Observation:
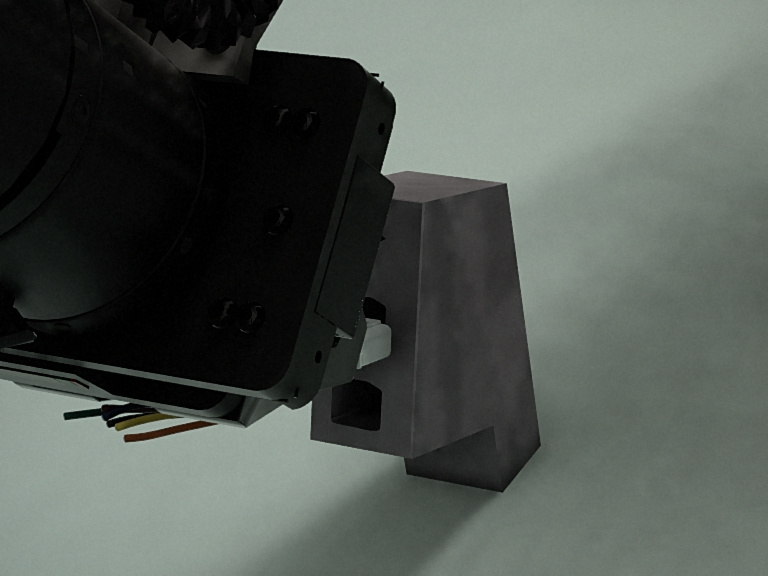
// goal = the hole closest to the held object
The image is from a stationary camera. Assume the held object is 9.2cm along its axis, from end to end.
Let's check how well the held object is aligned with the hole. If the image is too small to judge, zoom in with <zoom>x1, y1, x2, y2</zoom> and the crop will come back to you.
<zoom>290, 270, 430, 410</zoom>
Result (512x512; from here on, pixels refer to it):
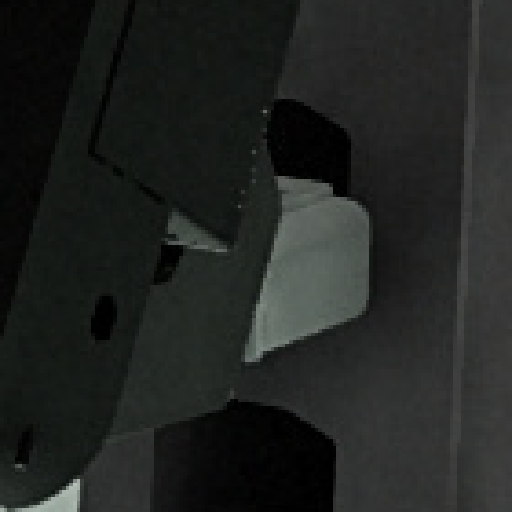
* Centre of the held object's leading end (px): (295, 244)
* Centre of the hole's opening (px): (256, 184)
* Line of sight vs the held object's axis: 31 deg
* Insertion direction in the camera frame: [0.49, -0.14, 0.86]

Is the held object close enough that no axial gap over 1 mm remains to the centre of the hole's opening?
Yes
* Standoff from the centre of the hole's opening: 0.4 mm
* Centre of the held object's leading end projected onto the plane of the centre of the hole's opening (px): (298, 243)
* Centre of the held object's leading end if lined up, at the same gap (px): (253, 185)

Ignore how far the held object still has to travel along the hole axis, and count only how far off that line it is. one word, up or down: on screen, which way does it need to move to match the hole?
up

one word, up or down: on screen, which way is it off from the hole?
down

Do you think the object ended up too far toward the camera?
Yes

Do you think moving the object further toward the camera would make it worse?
Yes
